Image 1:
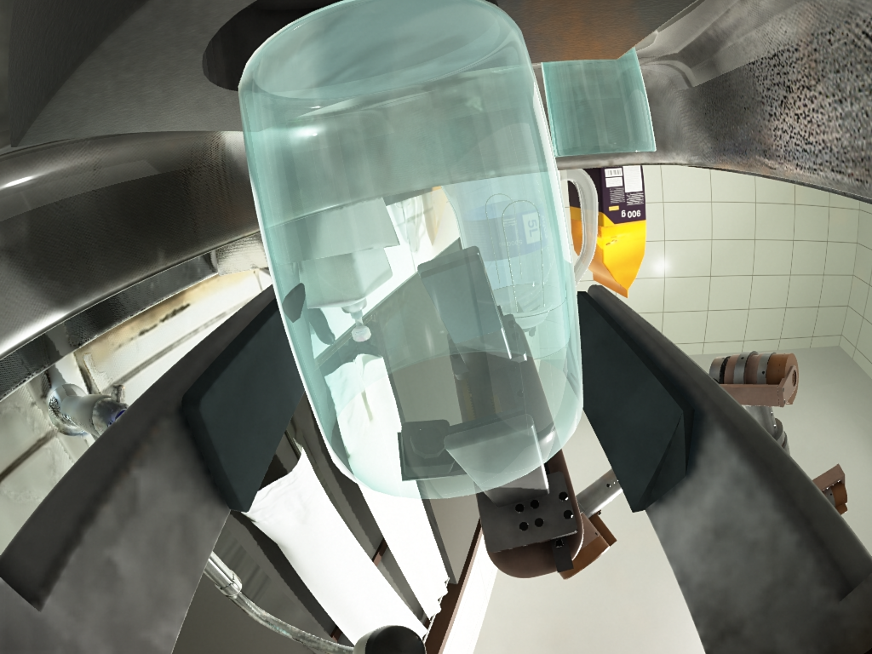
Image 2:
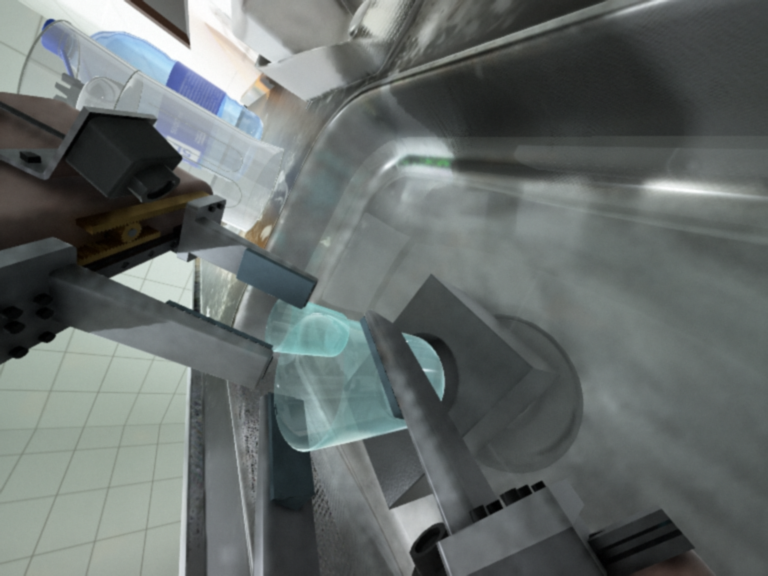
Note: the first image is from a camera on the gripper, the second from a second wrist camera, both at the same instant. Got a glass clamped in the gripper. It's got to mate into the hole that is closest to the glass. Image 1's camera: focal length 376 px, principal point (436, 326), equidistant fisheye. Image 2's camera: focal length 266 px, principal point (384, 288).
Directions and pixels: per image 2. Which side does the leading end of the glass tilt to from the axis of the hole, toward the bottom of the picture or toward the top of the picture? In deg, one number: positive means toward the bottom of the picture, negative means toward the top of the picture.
-3

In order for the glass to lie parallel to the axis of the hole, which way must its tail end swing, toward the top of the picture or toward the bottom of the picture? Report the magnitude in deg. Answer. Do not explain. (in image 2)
Up, 3°

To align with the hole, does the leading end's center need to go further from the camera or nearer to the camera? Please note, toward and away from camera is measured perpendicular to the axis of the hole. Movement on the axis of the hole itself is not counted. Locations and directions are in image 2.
Nearer

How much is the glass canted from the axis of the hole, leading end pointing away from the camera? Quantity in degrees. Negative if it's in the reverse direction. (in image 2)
1

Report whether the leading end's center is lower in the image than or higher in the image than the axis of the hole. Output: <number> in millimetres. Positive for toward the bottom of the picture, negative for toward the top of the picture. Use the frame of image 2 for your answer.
1.9

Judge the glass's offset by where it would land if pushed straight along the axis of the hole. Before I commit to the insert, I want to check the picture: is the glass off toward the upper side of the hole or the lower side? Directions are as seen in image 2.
It's off toward the lower side in the picture.
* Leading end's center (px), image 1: (378, 56)
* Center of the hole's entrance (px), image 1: (351, 42)
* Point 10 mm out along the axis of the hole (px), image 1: (360, 90)
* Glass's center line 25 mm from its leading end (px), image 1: (405, 182)
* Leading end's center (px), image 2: (409, 378)
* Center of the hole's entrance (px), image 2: (419, 376)
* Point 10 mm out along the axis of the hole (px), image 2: (408, 375)
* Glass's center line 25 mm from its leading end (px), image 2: (380, 378)
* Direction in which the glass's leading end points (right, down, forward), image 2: [0.69, 0.25, 0.68]
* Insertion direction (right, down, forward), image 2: [0.70, 0.29, 0.65]
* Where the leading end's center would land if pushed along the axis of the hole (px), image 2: (413, 379)
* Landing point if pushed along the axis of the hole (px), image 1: (375, 38)

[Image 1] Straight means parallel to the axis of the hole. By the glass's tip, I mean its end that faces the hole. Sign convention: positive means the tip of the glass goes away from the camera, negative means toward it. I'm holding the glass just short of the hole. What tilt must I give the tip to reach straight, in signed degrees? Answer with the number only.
-3

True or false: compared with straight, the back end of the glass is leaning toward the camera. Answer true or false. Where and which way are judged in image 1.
true

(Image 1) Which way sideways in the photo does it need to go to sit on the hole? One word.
left

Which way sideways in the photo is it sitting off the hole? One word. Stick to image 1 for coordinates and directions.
right
